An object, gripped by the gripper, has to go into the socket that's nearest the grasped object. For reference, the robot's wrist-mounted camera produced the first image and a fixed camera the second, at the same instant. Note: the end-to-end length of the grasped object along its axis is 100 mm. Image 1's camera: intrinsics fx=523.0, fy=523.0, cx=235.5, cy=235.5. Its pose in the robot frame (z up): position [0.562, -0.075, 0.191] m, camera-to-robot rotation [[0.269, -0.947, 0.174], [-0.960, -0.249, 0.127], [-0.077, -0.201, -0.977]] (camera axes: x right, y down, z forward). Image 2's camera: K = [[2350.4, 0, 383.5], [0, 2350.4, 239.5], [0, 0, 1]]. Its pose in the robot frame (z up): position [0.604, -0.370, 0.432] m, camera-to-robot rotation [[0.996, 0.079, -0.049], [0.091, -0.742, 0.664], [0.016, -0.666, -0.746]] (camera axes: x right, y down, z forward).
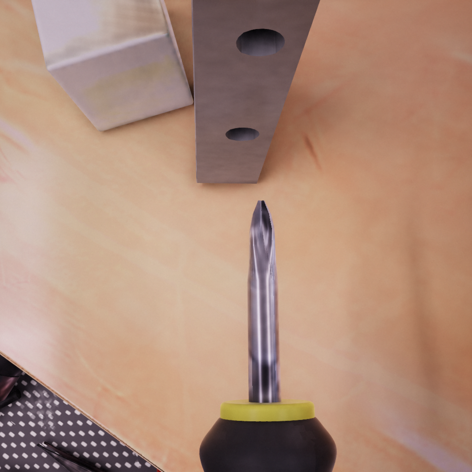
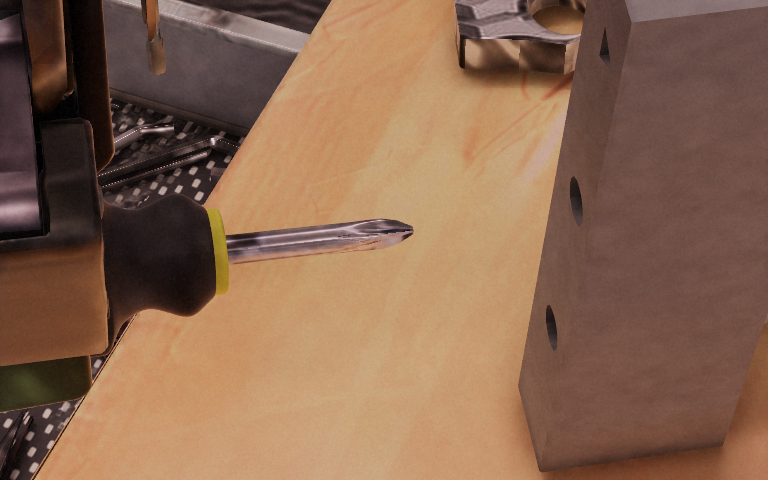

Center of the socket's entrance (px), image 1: [260, 43]
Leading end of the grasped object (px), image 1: [261, 201]
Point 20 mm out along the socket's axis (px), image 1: [261, 136]
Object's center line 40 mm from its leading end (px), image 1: [264, 417]
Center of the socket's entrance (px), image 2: [576, 201]
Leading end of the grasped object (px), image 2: [413, 230]
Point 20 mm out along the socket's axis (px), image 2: [476, 214]
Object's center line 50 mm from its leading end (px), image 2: [156, 257]
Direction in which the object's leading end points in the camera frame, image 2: [0.98, -0.11, 0.16]
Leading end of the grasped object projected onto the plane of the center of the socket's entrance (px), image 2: [574, 209]
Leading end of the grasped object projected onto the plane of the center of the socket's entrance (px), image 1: [258, 50]
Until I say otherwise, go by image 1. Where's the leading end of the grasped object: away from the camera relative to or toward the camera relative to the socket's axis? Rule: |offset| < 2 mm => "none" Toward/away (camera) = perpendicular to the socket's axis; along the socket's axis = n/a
Away
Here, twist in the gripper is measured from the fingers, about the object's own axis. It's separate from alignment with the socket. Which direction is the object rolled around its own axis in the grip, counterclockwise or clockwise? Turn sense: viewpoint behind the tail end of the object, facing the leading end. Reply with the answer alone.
Clockwise
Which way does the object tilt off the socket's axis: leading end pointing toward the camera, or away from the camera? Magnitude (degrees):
Away, 2°
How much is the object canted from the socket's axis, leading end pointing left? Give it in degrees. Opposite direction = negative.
0
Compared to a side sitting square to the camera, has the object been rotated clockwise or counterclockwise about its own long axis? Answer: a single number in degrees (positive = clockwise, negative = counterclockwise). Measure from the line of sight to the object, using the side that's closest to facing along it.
6
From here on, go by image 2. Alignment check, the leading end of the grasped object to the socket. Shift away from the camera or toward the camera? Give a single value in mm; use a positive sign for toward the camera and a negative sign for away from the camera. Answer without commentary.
2.3
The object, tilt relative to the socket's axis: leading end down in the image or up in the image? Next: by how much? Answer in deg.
Down, 1°
